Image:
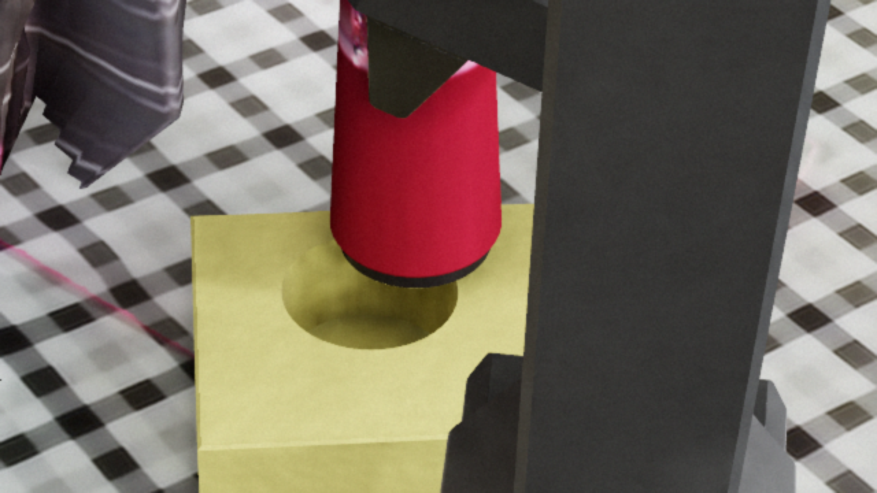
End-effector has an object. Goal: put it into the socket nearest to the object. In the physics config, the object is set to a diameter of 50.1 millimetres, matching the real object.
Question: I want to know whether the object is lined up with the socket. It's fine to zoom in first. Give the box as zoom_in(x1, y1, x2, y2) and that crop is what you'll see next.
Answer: zoom_in(140, 60, 540, 460)
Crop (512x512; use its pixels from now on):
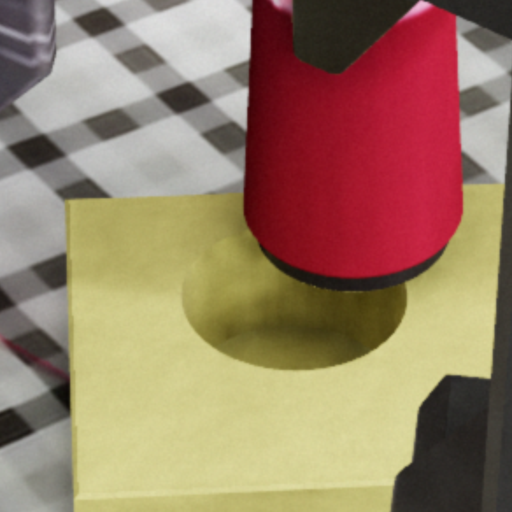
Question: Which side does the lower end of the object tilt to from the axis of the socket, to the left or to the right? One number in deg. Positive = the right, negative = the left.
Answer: 1
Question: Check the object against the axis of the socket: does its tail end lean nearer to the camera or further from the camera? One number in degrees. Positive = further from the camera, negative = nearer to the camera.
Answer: 0
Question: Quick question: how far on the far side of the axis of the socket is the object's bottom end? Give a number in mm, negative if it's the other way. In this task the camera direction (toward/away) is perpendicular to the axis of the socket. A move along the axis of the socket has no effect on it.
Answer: 20.0
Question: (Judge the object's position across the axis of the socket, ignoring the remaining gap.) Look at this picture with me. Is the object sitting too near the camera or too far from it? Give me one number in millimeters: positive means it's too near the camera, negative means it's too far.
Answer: -20.0 mm
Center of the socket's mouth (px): [294, 295]
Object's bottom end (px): [353, 231]
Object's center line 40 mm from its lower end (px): [353, 92]
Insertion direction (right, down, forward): [-0.03, 0.77, 0.63]
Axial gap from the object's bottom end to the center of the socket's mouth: 2.6 mm
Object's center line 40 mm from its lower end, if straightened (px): [357, 91]
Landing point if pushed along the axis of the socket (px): [352, 240]
